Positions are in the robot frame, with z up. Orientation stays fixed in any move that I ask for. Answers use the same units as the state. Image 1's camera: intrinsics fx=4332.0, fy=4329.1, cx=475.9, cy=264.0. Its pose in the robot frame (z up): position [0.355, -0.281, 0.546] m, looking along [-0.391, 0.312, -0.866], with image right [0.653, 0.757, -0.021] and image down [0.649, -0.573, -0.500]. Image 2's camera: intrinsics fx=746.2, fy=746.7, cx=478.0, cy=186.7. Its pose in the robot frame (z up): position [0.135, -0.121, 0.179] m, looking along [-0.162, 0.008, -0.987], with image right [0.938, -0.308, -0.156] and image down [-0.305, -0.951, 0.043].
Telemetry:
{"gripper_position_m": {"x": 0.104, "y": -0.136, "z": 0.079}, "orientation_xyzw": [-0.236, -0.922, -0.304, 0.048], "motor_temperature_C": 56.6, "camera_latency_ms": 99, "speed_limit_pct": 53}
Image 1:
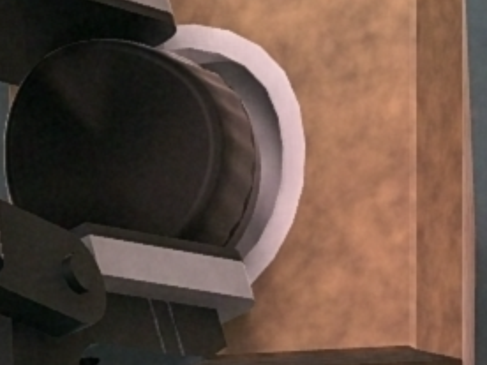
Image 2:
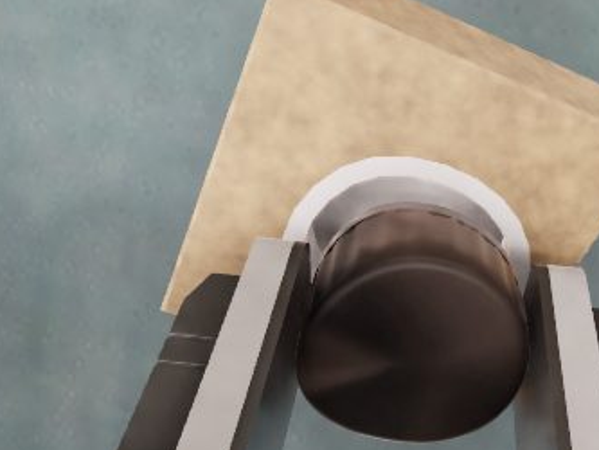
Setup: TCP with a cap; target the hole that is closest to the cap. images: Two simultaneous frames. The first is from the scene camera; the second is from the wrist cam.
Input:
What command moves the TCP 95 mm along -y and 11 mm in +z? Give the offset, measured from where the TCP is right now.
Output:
{"x": 0.000, "y": -0.095, "z": 0.011}
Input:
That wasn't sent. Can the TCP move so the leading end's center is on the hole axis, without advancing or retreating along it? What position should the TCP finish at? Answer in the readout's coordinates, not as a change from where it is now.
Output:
{"x": 0.103, "y": -0.135, "z": 0.080}
